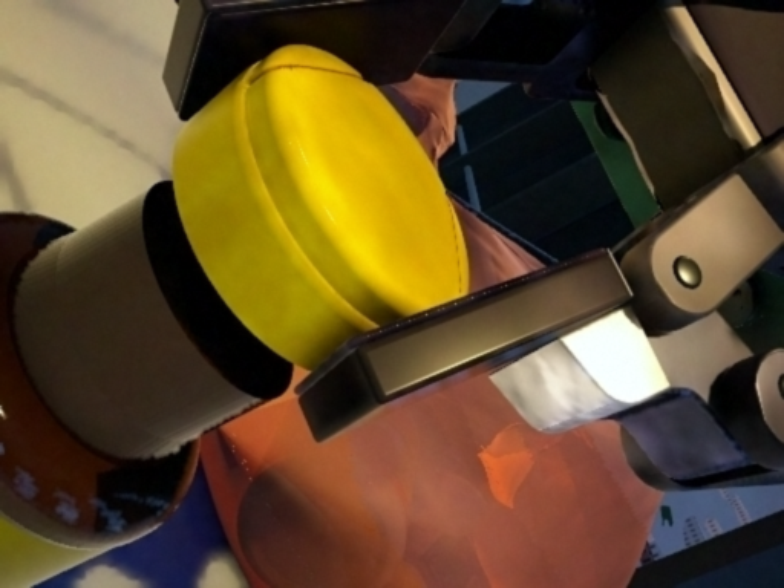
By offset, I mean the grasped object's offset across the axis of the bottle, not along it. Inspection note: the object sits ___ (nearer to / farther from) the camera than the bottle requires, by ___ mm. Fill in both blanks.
Farther from, 2.6 mm
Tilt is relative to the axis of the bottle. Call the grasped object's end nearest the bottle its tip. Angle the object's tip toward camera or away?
toward
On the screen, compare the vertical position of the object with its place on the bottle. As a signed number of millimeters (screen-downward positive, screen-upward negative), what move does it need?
+1.6 mm
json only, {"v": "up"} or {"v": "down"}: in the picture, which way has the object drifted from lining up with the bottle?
{"v": "up"}
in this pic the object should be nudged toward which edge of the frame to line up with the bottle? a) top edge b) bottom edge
b
